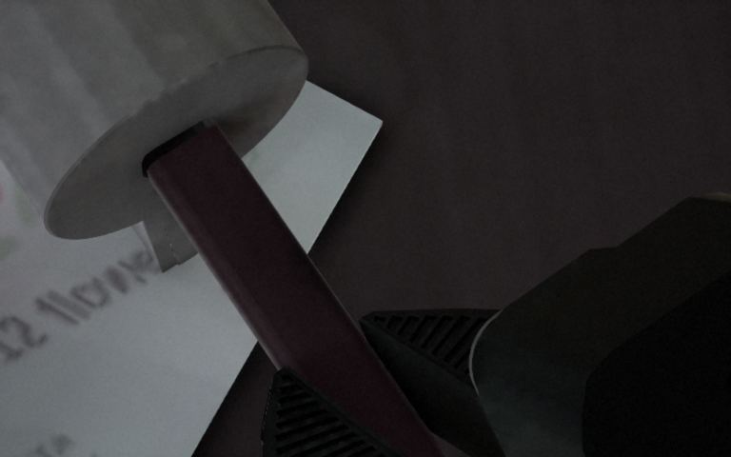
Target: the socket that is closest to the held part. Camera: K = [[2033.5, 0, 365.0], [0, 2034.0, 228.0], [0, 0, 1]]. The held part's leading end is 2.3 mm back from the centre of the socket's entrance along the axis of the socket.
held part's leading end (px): (184, 153)
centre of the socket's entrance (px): (180, 146)
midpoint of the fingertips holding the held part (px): (345, 389)
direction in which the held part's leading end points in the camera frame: [-0.56, -0.80, 0.21]
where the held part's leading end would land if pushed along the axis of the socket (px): (179, 146)
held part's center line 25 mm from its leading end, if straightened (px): (239, 234)
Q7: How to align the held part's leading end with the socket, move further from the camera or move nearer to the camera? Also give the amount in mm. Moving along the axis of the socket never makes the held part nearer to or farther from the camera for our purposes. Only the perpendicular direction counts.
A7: 1 mm further
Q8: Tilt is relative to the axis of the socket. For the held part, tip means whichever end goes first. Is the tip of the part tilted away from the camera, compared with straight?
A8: No
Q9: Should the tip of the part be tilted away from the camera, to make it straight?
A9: Yes
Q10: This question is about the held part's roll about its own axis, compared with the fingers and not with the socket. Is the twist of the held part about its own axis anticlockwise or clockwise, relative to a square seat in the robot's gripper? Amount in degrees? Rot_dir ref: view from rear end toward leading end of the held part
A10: 8 degrees anticlockwise
